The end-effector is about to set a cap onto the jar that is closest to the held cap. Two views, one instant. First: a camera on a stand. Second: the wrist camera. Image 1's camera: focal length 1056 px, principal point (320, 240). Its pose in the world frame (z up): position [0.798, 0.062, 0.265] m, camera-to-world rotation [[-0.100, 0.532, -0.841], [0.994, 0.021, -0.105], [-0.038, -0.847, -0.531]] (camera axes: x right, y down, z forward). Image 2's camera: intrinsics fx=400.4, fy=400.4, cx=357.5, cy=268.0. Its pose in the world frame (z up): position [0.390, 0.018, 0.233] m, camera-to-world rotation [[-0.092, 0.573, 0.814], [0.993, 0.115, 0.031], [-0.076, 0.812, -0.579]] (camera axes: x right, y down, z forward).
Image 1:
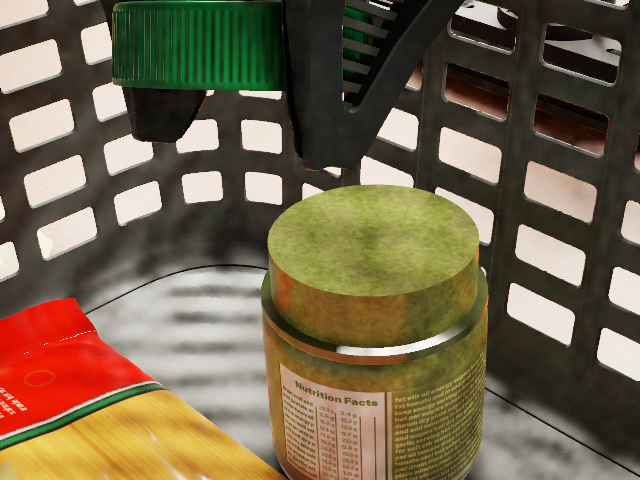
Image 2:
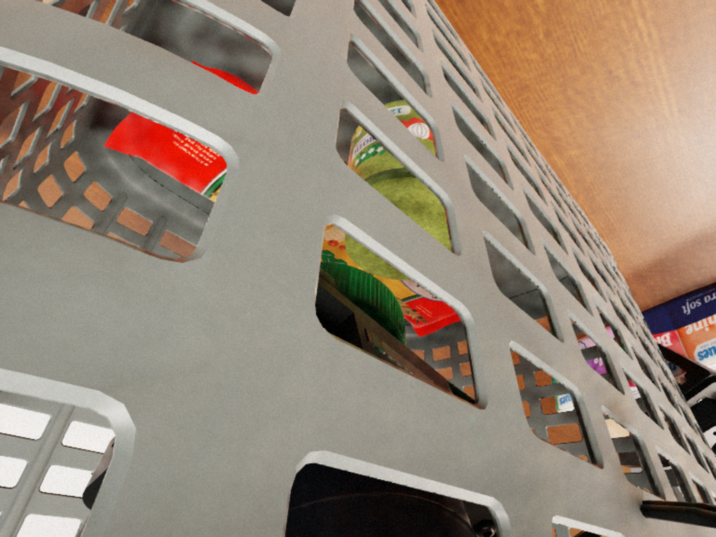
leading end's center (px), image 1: (243, 85)
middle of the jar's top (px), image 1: (372, 235)
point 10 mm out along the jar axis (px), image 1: (372, 204)
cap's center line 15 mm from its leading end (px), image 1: (243, 26)
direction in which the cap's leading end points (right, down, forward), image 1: [-0.01, 0.98, 0.18]
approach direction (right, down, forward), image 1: [0.04, 0.85, 0.53]
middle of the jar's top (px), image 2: (404, 246)
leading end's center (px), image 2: (326, 327)
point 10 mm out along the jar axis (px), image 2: (403, 262)
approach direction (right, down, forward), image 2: [0.08, -0.81, 0.58]
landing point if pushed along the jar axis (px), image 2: (338, 242)
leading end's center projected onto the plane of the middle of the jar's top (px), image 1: (256, 238)
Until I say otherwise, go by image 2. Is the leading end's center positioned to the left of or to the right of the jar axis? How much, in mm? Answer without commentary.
33.0 mm left
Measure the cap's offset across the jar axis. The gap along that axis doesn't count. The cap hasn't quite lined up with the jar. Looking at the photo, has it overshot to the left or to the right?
It has overshot to the left.
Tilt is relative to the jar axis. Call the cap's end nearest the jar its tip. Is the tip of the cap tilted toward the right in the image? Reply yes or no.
no
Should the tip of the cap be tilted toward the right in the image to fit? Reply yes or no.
yes
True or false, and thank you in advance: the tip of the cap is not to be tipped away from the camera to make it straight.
True
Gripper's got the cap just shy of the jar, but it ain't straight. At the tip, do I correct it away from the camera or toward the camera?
Toward
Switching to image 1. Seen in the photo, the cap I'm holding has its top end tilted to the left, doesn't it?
No
